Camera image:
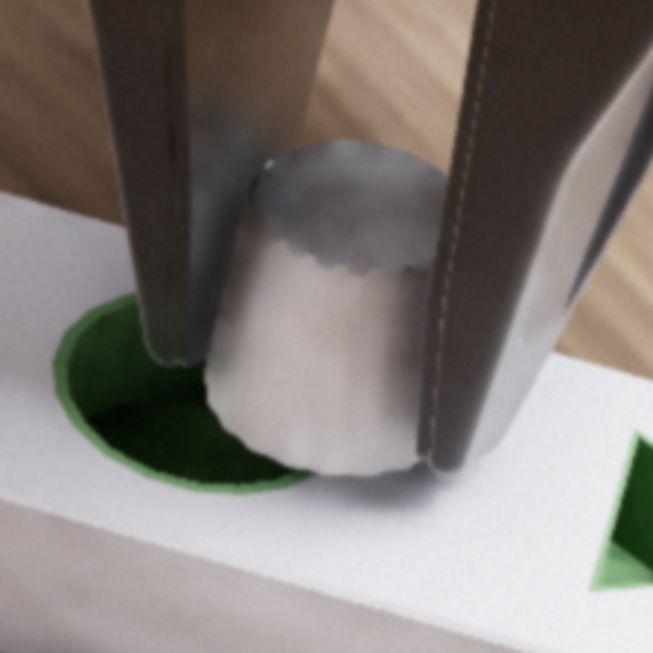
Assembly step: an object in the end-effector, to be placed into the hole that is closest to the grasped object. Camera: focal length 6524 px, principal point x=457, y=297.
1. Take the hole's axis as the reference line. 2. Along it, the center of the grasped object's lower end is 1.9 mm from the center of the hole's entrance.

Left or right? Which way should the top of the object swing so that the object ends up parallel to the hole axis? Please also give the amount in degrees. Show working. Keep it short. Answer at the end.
Leading end at x=334, y=393
10 mm back along its center line: x=351, y=276
If it were straight, that would be at x=362, y=281
The difference has a component of 12.2 px left
At about 15.06 px/mm, that's 12.2 / 15.06 = 0.8 mm
Its top leans asin(0.8 / 10) = 5° that way, so its leading end points right
So: right, 5°
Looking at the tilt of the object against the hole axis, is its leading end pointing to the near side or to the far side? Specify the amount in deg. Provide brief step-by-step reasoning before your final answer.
Leading end at x=334, y=393
10 mm back along its center line: x=351, y=276
If it were straight, that would be at x=362, y=281
The difference has a component of 3.5 px to the far side
At about 9.47 px/mm, that's 3.5 / 9.47 = 0.4 mm
Its top leans asin(0.4 / 10) = 2° that way, so its leading end points to the near side
So: near side, 2°
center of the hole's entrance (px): x=204, y=390
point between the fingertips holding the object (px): x=332, y=409
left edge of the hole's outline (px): x=67, y=356
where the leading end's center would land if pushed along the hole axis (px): x=328, y=415
